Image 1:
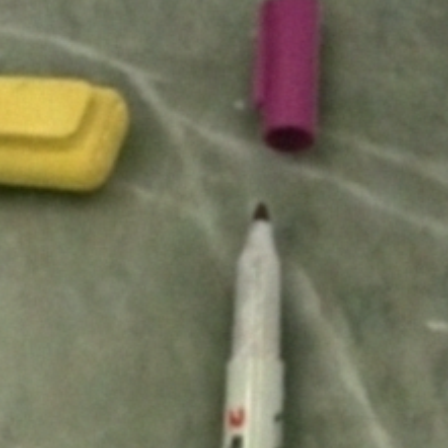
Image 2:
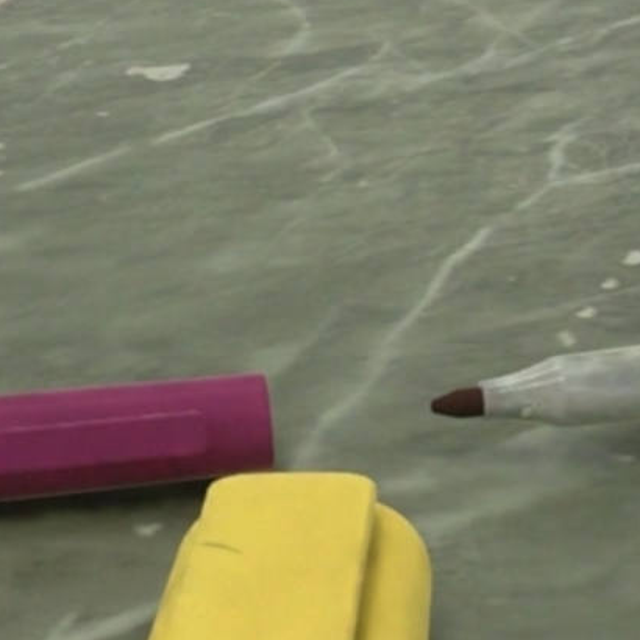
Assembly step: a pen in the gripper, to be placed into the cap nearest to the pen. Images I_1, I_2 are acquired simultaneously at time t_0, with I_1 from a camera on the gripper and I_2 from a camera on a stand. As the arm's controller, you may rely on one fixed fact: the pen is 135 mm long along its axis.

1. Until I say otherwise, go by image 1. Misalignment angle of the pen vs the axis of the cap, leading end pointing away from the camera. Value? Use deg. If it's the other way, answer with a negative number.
1
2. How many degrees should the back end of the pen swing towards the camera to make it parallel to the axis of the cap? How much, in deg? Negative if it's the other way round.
-1
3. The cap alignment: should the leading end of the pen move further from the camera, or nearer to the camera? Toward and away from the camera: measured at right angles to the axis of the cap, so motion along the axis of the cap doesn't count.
Further
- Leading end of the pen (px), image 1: (261,202)
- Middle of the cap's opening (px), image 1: (288,139)
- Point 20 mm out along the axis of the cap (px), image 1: (286,219)
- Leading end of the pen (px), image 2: (430,407)
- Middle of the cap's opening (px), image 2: (268,421)
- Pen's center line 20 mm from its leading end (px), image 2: (613,386)
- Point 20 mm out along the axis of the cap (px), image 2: (449,403)
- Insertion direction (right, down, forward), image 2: [-1.00, 0.10, -0.01]
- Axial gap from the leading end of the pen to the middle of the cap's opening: 17 mm
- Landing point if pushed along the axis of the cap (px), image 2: (271,423)
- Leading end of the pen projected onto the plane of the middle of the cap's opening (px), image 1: (264,134)
